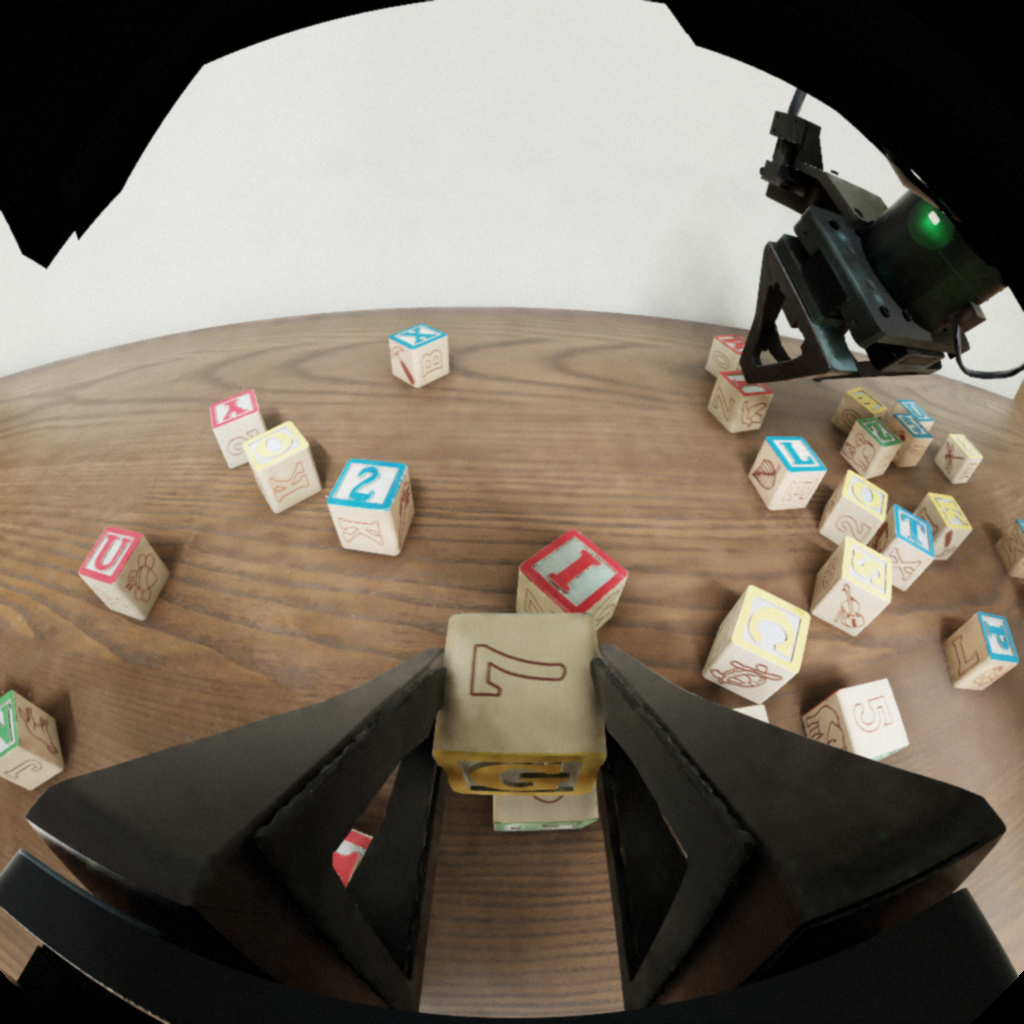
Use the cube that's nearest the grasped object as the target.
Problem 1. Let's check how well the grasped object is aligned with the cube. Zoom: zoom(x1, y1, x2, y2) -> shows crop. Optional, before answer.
zoom(410, 640, 660, 890)
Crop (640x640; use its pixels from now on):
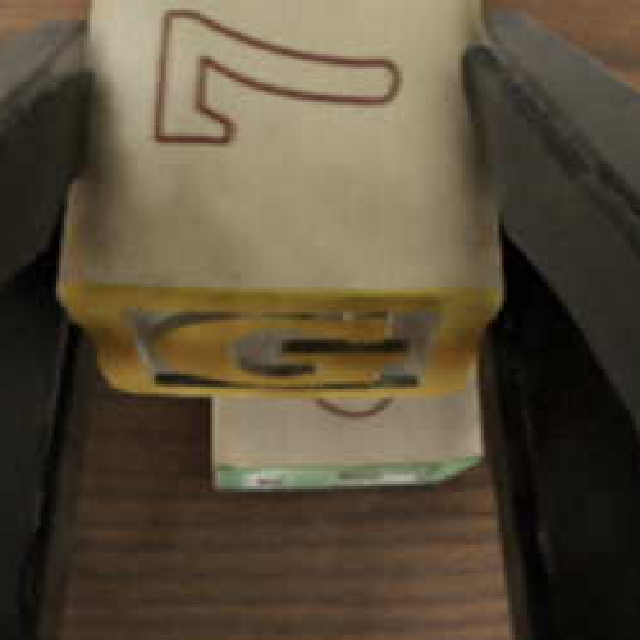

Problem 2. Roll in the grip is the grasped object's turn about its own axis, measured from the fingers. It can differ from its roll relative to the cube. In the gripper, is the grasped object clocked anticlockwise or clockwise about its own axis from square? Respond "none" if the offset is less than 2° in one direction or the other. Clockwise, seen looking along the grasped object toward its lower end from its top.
none

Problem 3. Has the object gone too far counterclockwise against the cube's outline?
No

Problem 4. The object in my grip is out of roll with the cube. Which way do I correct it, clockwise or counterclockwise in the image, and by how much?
Counterclockwise, by 2°.

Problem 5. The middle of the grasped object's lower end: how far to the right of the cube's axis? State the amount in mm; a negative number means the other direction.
-8

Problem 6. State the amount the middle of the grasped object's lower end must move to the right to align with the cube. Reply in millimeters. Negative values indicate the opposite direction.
8

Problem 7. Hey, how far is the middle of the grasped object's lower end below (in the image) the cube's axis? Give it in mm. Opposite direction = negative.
-4

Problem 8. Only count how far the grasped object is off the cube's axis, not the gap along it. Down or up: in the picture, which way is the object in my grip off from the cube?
up

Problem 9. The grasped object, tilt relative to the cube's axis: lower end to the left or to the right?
Right

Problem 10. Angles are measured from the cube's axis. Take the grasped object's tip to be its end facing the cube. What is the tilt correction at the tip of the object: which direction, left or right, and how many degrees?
Left, 4°

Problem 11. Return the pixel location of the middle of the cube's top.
[347, 340]

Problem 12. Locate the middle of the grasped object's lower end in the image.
[289, 244]

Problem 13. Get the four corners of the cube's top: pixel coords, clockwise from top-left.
[218, 218], [462, 213], [483, 460], [218, 470]

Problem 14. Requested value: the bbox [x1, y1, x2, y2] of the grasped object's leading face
[116, 100, 457, 397]

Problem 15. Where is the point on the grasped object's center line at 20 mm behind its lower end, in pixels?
[285, 156]

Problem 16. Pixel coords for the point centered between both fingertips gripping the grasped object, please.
[284, 82]

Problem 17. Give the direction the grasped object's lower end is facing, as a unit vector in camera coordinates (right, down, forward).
[0.04, 0.74, 0.67]

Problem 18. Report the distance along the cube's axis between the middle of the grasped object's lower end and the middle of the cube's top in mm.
Unclear when looking along the axis: about 25 to 40 mm. A side view would settle it.

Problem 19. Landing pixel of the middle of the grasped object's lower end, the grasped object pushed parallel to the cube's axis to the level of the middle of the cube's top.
[274, 310]

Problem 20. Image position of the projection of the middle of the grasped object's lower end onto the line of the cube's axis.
[378, 281]
